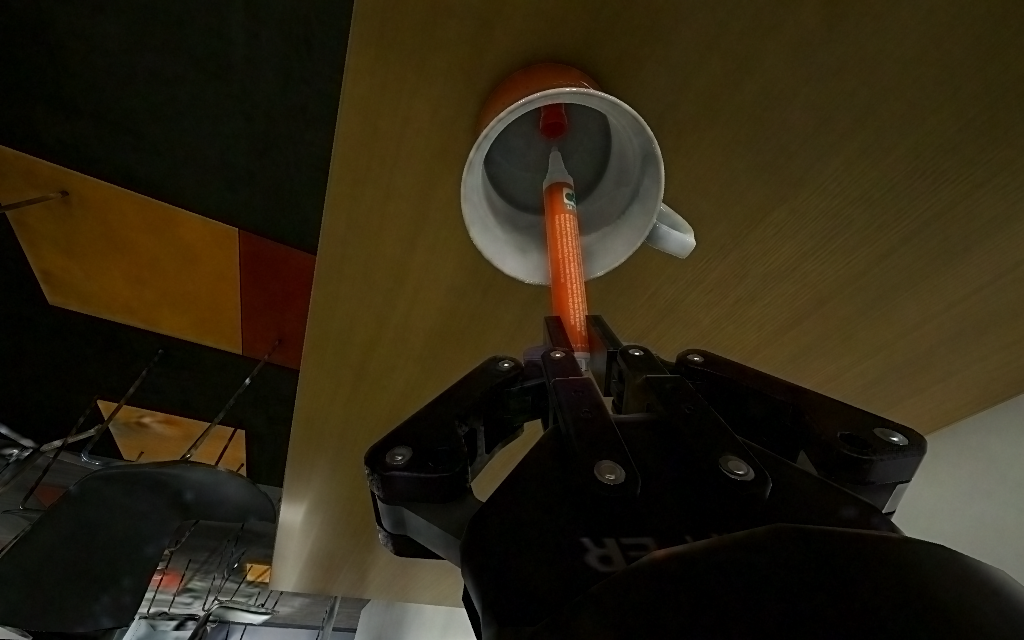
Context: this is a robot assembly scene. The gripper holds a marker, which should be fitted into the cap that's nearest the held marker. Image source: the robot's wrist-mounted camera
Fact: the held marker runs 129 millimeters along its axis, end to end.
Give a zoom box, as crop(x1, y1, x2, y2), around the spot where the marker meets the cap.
crop(510, 110, 610, 210)
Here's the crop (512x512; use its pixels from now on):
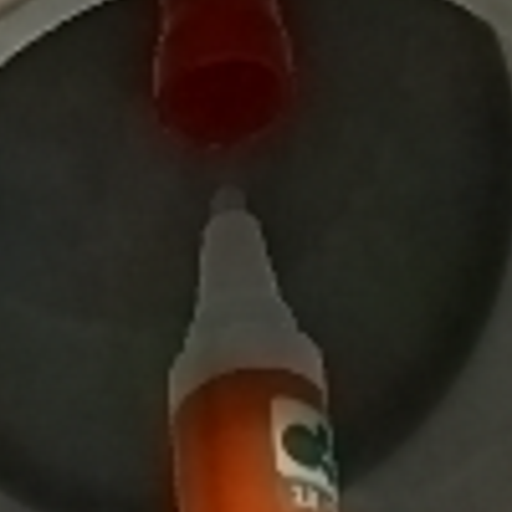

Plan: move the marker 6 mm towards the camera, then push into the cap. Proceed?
Not yet. Tilt the marker's back end 10° away from the camera, pivoting on its leading end. Then make that move, and push it straight in.
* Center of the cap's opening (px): (224, 101)
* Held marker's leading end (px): (227, 194)
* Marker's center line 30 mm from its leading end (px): (249, 416)
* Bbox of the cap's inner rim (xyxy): [166, 60, 283, 139]
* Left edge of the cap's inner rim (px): (166, 109)
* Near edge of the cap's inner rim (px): (222, 60)
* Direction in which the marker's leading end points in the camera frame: [-0.04, -0.95, 0.32]
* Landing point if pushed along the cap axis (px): (224, 139)
